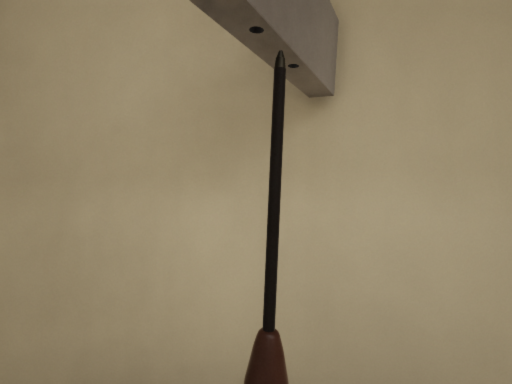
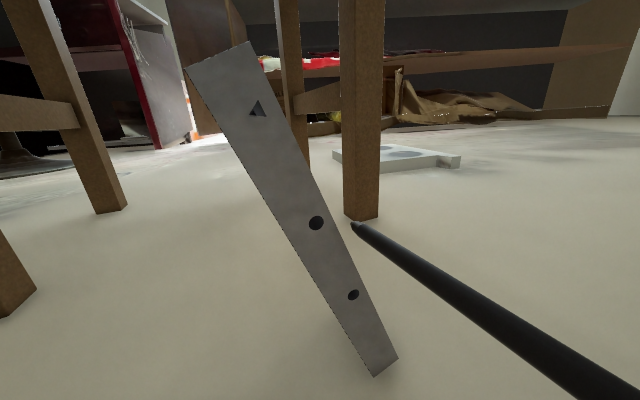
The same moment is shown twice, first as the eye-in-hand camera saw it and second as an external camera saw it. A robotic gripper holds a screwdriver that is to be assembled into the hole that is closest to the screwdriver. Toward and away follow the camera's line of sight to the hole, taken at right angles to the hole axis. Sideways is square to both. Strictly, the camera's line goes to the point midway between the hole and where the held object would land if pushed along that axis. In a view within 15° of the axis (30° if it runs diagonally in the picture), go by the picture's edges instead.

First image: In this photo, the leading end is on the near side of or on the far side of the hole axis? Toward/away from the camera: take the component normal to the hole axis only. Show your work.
The first image: leading end at (280, 51), hole at (256, 30)
The second image: leading end at (351, 223), hole at (316, 223)
Let g be the gap along the axis, d the offset away from the first image's camera, and s the offset to the right in the first image
s ≈ 9.6 mm
In the first image it looks 6.5 mm out along the axis: 0.91 g + 0.42 d - 0.02 s = 6.5
In the second image it looks 9.0 mm across the axis (right is positive): -0.6 d + 0.8 s = 9.0
Solving: g = 8.4 mm, d = -2.2 mm
Answer: Near side
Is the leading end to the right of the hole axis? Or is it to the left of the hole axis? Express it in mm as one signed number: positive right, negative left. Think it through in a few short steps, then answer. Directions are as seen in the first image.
Leading end at (280, 51), hole at (256, 30)
Gap along the axis ≈ 8.4 mm
Pushed straight in, it lands at (281, 28)
Its miss has a component of 25.3 px right
Scale that way ≈ 2.64 px/mm
Offset = 25.3 / 2.64 = 9.6 mm
Answer: 9.6
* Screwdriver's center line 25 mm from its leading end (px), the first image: (277, 117)
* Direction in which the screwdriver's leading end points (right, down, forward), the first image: [0.05, -1.00, 0.02]
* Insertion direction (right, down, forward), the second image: [-0.35, -0.31, 0.89]
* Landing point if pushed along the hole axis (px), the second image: (341, 214)
